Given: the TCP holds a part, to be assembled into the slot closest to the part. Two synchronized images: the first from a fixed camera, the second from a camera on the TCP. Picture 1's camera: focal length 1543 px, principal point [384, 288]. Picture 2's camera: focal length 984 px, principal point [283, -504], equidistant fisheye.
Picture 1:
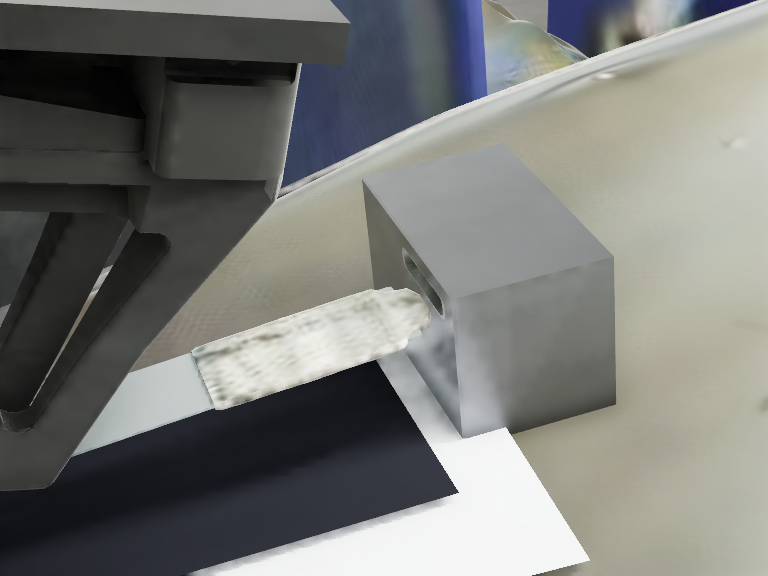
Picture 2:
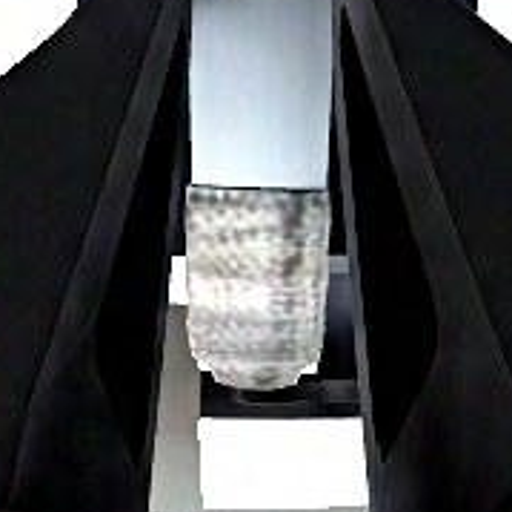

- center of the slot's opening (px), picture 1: [422, 282]
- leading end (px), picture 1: [424, 305]
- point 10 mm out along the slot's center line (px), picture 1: [374, 295]
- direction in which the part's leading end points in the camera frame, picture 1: [0.93, -0.31, 0.19]
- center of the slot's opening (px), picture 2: [309, 391]
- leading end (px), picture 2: [255, 385]
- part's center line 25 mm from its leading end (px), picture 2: [256, 281]
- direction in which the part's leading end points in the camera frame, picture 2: [-0.02, 1.00, 0.00]
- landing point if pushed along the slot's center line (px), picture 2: [255, 393]
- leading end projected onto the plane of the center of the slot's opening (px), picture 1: [437, 302]

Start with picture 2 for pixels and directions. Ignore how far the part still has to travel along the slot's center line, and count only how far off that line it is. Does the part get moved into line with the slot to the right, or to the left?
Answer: right

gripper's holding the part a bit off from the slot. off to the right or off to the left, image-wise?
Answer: to the left

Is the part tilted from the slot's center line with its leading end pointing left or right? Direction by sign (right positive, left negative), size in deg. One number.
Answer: 1

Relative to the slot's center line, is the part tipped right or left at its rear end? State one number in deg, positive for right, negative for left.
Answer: -1

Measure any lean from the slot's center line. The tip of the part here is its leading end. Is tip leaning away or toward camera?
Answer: toward

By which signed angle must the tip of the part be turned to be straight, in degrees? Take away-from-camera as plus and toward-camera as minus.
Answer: +4°

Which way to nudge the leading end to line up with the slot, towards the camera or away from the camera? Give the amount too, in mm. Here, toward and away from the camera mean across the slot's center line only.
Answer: 1 mm away

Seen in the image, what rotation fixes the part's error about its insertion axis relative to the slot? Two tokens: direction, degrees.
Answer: anticlockwise 3

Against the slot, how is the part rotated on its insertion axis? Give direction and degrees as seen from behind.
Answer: Clockwise 3°

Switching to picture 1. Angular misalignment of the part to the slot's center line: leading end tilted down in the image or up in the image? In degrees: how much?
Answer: 4 degrees up

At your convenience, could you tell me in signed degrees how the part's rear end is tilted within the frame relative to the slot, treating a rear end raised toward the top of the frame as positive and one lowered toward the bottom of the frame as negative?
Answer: -4°
